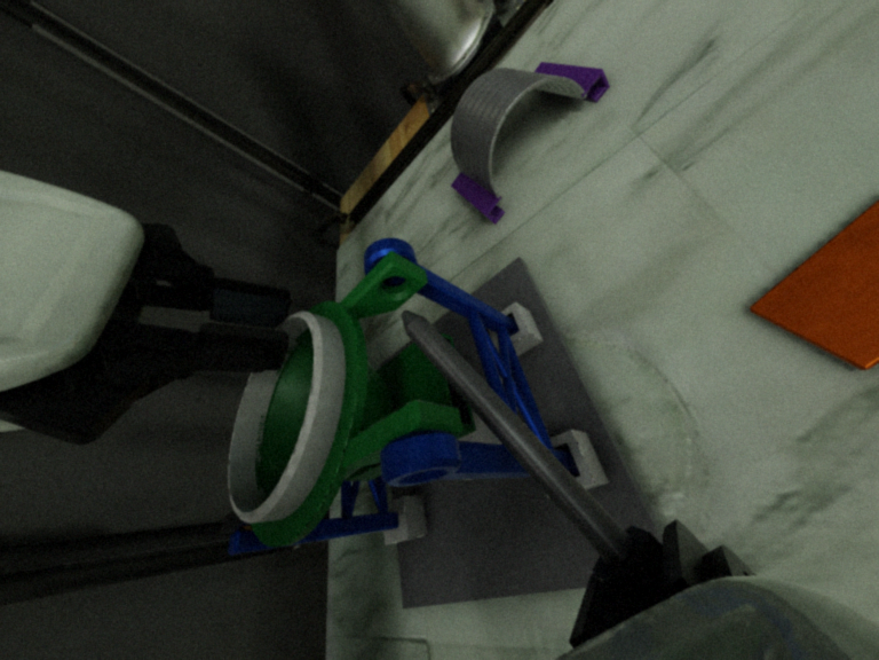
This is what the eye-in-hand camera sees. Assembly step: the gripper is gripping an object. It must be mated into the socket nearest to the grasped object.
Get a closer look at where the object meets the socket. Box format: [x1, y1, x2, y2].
[360, 260, 480, 380]
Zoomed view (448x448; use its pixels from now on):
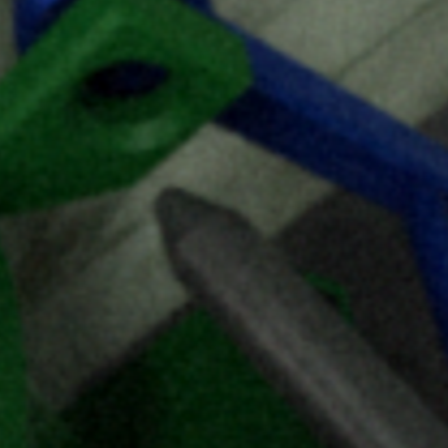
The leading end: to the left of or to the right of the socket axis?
right
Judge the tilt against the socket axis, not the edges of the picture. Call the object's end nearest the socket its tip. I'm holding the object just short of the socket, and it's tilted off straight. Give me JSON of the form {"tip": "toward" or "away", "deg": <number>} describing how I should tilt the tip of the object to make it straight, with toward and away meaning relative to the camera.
{"tip": "away", "deg": 5}
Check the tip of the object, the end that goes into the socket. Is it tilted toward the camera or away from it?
Toward the camera
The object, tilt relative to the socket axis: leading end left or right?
left
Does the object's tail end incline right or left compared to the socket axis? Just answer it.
right
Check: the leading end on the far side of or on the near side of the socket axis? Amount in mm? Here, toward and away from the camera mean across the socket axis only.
5.1 mm to the far side
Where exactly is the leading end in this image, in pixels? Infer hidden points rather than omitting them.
[164, 196]
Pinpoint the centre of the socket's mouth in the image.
[131, 106]
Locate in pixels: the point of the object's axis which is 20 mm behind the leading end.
[259, 300]
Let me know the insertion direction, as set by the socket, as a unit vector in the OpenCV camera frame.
[-0.19, -0.80, 0.56]
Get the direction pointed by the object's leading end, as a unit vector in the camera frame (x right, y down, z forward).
[-0.64, -0.68, 0.37]
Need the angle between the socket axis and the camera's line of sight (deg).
47
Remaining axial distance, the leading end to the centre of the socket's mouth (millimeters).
12.1 mm
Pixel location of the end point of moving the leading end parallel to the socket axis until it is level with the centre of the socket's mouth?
[153, 129]
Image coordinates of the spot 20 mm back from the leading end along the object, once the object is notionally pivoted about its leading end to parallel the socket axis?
[185, 322]
